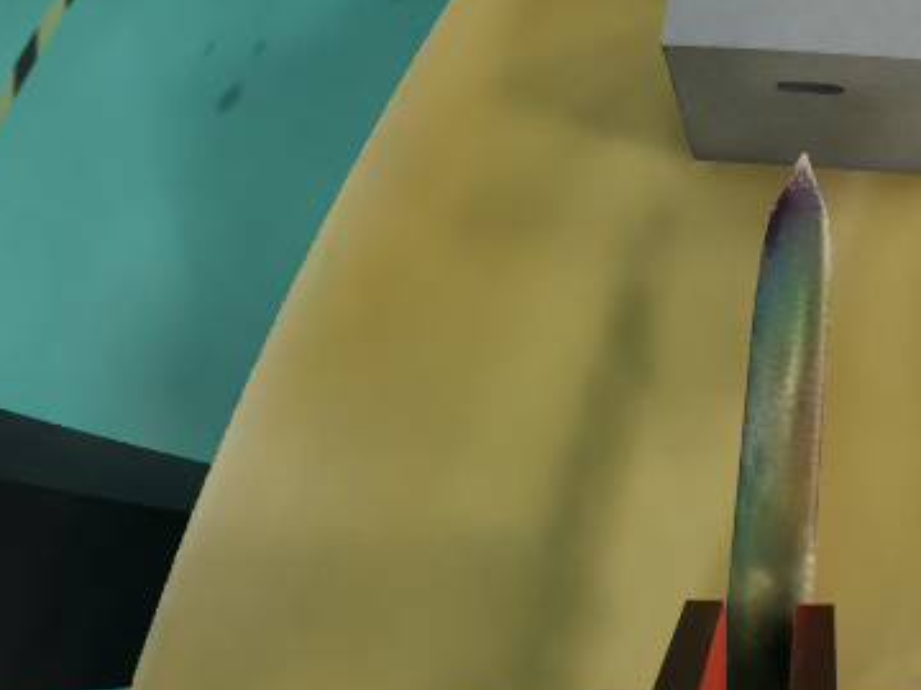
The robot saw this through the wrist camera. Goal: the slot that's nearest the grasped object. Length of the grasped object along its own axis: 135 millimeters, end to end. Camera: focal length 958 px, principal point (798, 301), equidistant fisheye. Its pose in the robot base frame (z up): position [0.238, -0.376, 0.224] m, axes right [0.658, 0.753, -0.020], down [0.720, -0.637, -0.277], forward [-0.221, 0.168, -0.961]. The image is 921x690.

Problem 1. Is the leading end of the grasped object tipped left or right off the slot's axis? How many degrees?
0°
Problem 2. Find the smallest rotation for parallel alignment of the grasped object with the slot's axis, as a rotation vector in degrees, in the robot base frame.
[6, 6, 0]
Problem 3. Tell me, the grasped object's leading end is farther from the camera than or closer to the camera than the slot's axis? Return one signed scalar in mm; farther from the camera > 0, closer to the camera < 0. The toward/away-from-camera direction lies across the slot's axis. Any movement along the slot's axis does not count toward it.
5
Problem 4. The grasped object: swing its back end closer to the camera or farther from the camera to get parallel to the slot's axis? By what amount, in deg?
farther, 9°
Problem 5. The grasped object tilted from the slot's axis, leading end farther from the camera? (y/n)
yes
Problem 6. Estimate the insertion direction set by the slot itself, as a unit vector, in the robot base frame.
[-0.70, 0.72, 0.00]
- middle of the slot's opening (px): (809, 87)
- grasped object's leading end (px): (804, 152)
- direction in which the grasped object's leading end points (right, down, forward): [0.07, -0.91, 0.41]
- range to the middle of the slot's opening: 20.7 cm
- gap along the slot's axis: 13 mm
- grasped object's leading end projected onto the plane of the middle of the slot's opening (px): (808, 99)
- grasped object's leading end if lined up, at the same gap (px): (804, 142)
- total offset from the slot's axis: 5 mm
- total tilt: 9°
